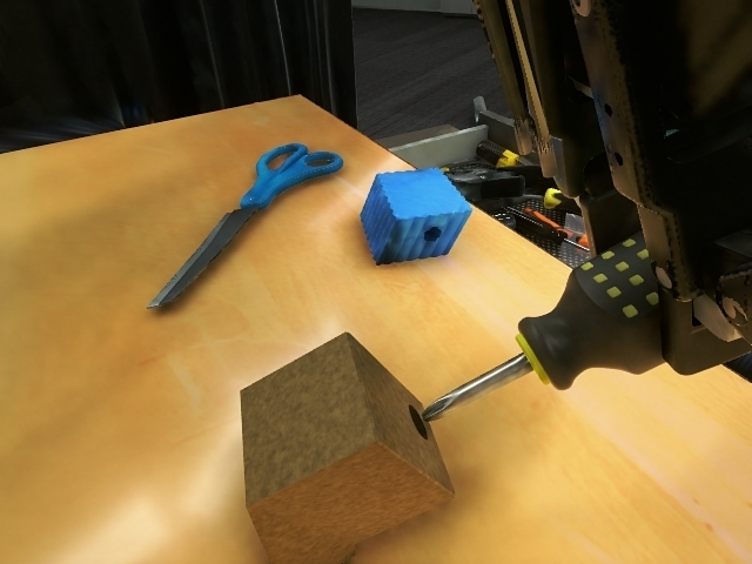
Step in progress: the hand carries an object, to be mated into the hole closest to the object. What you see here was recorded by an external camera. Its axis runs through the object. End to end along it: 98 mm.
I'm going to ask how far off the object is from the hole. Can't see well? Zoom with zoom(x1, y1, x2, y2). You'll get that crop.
zoom(390, 320, 520, 450)
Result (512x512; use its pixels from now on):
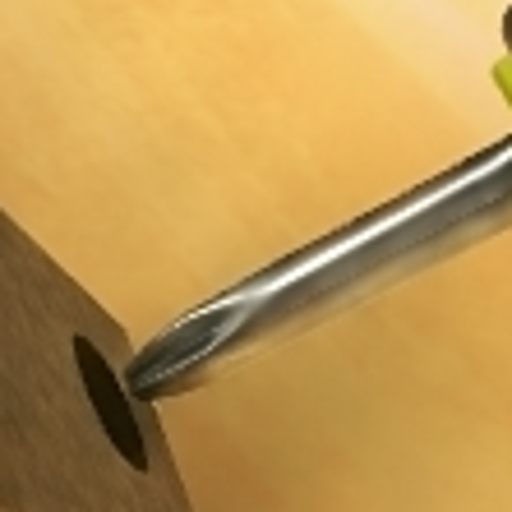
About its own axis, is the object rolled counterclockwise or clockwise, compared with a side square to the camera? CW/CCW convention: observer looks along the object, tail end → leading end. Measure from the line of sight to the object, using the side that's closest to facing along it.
clockwise
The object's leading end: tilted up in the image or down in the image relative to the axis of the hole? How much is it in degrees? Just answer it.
1 degree down
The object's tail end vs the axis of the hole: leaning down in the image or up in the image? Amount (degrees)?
1 degree up
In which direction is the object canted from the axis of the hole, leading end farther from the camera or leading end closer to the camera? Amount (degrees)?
0 degrees
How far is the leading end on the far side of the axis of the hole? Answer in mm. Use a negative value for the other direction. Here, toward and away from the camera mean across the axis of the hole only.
-0.4
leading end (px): [131, 386]
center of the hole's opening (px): [110, 403]
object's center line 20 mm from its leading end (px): [352, 269]
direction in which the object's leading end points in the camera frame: [-0.85, 0.51, 0.17]
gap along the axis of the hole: 2.2 mm
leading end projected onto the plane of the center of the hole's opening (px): [107, 398]
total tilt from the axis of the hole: 1 degree
